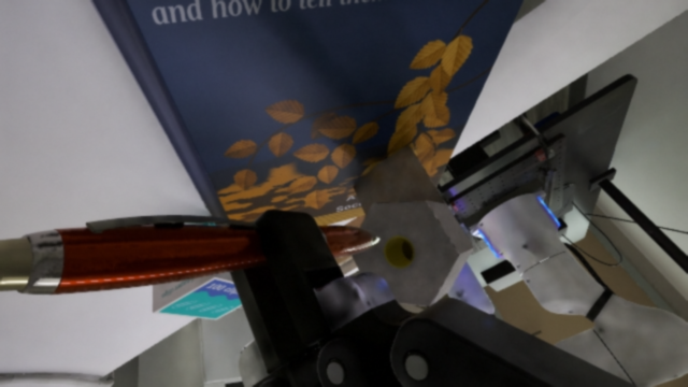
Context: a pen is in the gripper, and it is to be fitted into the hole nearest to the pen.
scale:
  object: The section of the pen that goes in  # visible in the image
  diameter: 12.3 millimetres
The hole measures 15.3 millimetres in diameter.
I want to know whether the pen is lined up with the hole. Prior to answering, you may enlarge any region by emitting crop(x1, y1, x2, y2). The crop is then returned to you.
crop(310, 190, 420, 300)
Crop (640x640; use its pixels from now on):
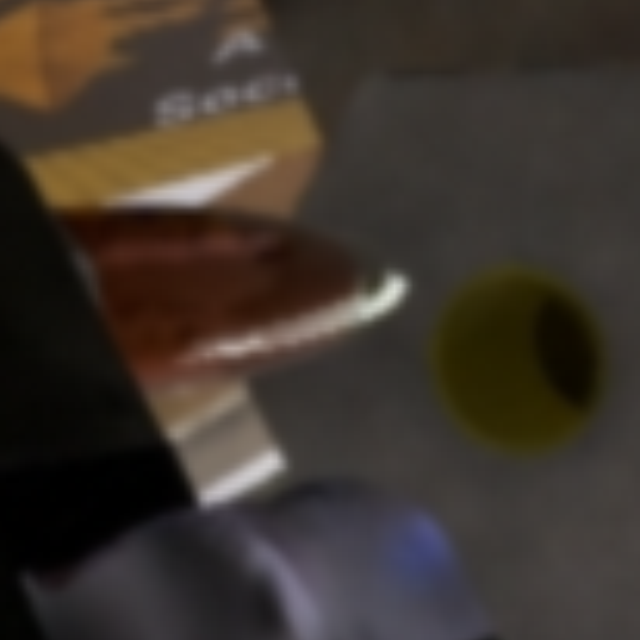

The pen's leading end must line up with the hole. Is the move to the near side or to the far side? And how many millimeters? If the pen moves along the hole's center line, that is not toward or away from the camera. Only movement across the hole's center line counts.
4.6 mm to the near side

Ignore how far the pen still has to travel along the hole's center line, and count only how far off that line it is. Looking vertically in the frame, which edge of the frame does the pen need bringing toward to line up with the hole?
The bottom edge

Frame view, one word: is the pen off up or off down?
up

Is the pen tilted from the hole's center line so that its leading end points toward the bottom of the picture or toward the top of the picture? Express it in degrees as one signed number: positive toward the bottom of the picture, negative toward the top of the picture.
1.2

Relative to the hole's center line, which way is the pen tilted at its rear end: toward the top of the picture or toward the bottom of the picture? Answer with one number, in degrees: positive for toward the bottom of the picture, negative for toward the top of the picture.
-1.2

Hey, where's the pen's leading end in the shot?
(388, 282)

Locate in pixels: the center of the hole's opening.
(516, 360)

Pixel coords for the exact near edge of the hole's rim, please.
(596, 347)

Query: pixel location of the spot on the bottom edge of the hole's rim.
(533, 445)

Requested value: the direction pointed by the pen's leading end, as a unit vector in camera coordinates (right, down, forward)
[0.52, 0.09, 0.85]

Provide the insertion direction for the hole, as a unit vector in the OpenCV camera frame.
[0.51, 0.07, 0.86]

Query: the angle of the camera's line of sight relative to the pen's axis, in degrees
25.5

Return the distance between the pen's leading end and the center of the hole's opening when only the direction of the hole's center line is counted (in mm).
14.6

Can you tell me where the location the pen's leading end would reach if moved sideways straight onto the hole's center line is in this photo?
(455, 375)

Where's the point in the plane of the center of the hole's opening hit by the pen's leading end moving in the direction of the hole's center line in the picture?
(453, 274)

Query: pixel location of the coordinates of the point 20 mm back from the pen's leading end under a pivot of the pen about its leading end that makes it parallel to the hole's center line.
(280, 295)

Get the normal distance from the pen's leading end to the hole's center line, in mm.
9.8
